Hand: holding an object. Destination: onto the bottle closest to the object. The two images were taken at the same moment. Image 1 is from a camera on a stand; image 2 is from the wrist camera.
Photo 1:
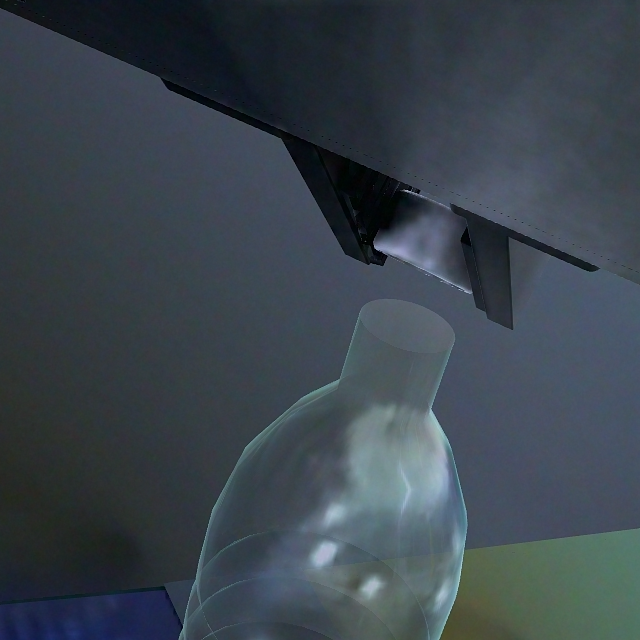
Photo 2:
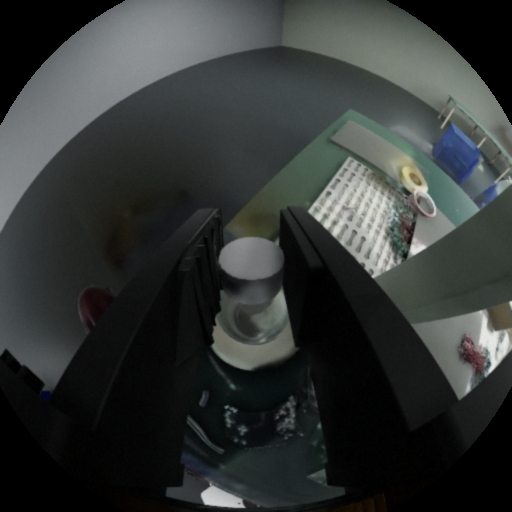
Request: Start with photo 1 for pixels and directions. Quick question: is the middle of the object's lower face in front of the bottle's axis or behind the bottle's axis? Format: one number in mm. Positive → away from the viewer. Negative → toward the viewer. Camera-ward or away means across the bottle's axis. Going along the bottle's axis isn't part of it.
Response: 0
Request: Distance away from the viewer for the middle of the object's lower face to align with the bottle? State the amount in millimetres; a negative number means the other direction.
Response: 0
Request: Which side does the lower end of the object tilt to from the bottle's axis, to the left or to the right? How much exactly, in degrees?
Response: 8° left
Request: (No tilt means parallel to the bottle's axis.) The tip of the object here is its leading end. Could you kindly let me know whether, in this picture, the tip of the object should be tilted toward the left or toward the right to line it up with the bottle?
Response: The tip should be tilted toward the right.
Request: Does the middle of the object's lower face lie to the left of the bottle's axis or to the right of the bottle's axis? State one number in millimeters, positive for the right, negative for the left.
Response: -1
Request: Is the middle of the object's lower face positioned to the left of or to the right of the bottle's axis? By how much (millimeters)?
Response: 1 mm left
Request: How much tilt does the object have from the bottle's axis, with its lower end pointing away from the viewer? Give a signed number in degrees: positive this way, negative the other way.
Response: -28
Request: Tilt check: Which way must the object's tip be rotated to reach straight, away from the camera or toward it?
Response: The tip must be rotated 28° away from the camera.
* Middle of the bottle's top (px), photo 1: (407, 325)
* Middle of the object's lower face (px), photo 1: (422, 271)
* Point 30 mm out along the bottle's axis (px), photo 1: (446, 206)
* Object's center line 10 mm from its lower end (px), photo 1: (442, 229)
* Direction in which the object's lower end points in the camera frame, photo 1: [-0.43, 0.90, 0.04]
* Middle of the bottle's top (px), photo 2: (253, 288)
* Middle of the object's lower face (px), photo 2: (251, 281)
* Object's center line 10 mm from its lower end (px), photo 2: (251, 263)
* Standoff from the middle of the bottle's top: 14 mm
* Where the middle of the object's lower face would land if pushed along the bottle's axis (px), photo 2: (252, 288)
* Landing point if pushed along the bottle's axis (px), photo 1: (405, 323)
